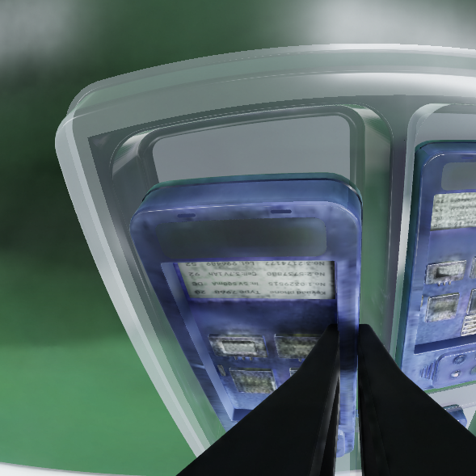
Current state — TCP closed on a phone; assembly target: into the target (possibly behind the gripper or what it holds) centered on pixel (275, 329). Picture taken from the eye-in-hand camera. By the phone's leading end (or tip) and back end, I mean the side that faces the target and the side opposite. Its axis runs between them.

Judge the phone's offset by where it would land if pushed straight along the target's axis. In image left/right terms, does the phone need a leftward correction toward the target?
Yes

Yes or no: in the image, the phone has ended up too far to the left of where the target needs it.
No

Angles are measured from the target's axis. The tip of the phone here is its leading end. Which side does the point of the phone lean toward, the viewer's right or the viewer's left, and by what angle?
The viewer's right, 12°

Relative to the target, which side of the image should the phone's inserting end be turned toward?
Left

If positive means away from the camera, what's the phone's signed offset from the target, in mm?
-5.3 mm

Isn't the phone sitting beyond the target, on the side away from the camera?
No

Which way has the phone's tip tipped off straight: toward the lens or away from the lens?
Toward the lens, by 6°.

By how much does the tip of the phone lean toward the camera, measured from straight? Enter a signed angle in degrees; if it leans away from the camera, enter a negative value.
6°

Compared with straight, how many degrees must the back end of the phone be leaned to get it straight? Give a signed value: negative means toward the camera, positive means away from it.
-6°
